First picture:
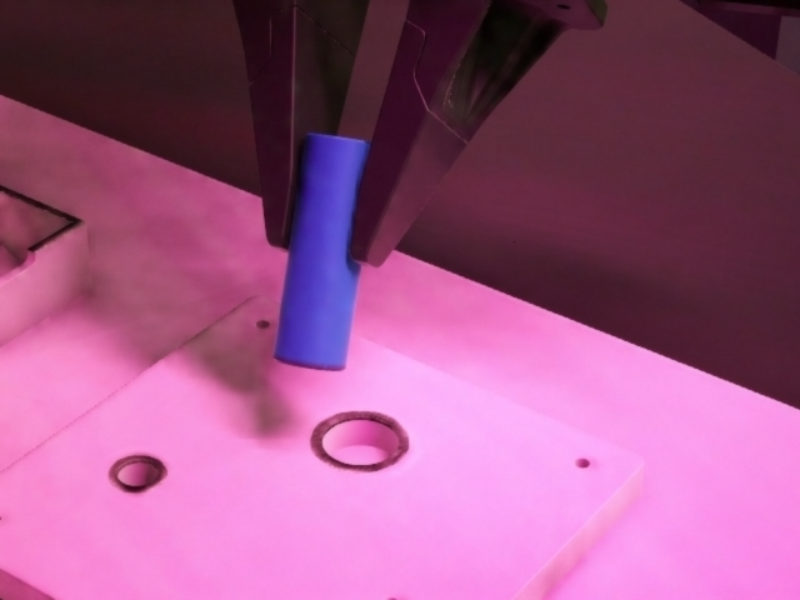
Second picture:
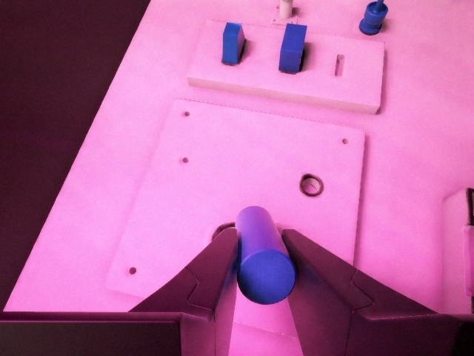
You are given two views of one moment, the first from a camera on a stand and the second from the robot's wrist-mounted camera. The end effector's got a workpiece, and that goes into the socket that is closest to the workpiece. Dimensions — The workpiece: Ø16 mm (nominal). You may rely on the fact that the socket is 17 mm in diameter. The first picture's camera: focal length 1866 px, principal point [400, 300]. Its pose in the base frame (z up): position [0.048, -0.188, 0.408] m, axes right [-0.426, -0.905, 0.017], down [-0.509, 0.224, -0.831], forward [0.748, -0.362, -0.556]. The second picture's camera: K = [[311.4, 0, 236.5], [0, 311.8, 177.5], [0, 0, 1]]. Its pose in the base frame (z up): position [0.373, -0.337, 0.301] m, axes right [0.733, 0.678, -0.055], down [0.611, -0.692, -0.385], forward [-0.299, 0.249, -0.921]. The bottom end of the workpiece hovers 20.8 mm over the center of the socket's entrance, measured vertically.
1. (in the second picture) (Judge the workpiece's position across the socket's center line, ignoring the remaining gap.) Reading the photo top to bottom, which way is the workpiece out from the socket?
Toward the top
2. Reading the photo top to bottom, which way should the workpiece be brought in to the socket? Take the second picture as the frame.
Toward the bottom
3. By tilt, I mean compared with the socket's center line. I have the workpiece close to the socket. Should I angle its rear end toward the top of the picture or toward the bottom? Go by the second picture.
Top
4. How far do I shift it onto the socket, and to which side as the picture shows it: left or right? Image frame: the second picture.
10 mm to the left
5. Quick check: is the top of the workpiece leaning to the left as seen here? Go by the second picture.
No.
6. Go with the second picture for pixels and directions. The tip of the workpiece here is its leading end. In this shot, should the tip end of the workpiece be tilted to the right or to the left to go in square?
It should be tilted to the right.
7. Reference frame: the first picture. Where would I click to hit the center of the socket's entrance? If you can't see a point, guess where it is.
[360, 440]
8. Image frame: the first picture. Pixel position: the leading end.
[309, 365]
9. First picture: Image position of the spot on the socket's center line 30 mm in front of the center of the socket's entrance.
[361, 330]
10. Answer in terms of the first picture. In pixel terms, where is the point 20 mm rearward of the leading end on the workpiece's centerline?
[322, 273]
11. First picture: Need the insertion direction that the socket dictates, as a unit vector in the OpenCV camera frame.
[-0.02, 0.83, 0.56]
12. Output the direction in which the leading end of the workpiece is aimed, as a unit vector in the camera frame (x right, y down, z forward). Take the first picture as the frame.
[-0.15, 0.99, 0.06]
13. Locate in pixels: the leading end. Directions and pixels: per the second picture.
[254, 224]
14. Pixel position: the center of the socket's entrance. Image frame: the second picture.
[233, 244]
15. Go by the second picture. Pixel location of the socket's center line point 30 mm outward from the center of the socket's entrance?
[227, 229]
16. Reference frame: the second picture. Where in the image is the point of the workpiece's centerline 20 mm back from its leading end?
[257, 240]
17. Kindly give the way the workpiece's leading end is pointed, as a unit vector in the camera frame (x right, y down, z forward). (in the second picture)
[-0.02, -0.15, 0.99]
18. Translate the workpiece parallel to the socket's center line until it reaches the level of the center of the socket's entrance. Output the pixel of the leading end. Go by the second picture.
[254, 234]
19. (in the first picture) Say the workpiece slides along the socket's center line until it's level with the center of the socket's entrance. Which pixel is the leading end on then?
[310, 440]
